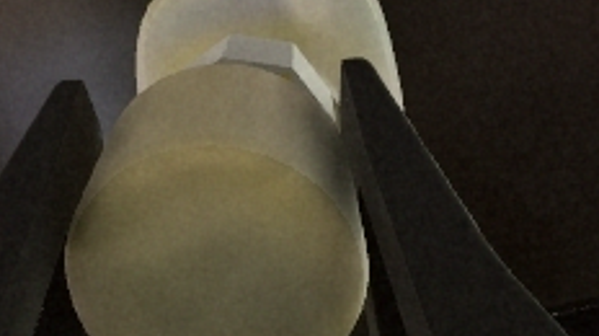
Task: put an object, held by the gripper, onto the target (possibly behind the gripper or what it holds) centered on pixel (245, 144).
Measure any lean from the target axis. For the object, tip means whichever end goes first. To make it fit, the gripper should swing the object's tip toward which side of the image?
Right
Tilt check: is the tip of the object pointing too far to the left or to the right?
left
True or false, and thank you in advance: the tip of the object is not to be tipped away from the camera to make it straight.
False
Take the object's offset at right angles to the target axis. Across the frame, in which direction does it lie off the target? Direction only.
left
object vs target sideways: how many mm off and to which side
2 mm, left
